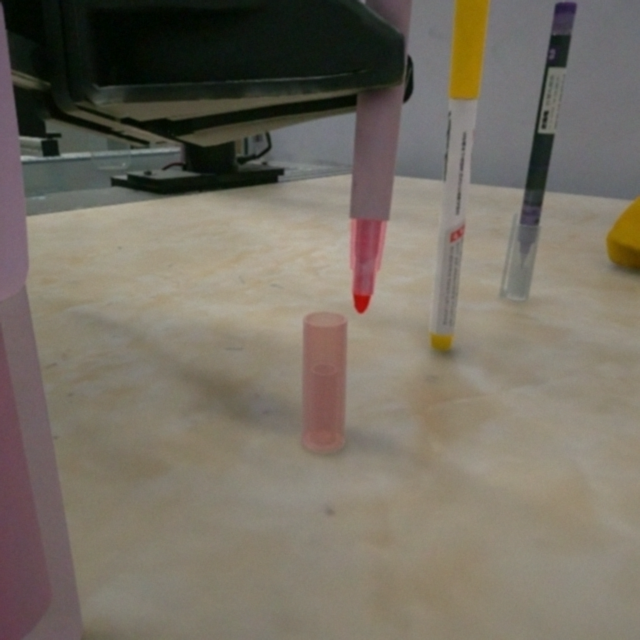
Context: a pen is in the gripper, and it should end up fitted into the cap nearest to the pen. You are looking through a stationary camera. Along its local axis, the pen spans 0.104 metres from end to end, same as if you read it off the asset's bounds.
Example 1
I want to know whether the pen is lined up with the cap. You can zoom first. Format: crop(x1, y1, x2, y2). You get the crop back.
crop(270, 190, 430, 350)
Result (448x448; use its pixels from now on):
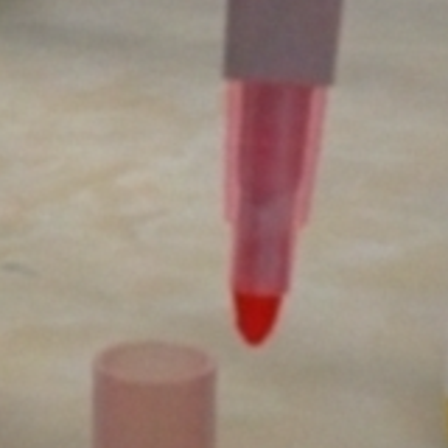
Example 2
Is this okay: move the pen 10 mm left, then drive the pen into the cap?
No. Swing the pen's top 3 degrees left and 12 degrees to the near side, pivoting on its bottom. Then make that move, and push it straight in.
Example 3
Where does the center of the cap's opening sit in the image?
(155, 360)
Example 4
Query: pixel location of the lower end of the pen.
(253, 347)
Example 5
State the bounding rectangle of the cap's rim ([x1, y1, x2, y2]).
[101, 342, 207, 379]
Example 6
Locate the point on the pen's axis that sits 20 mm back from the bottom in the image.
(271, 147)
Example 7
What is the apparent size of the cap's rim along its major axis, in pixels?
106
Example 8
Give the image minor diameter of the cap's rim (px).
37
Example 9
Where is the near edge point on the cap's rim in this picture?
(153, 379)
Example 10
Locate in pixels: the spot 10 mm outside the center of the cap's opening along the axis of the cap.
(156, 265)
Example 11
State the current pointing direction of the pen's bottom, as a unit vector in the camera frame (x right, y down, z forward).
[-0.08, 0.99, 0.15]
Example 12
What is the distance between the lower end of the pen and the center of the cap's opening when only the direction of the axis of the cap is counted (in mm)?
2
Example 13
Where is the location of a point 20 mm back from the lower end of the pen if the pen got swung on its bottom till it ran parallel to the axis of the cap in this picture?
(261, 151)
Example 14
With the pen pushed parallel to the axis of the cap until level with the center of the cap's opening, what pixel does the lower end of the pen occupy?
(252, 364)
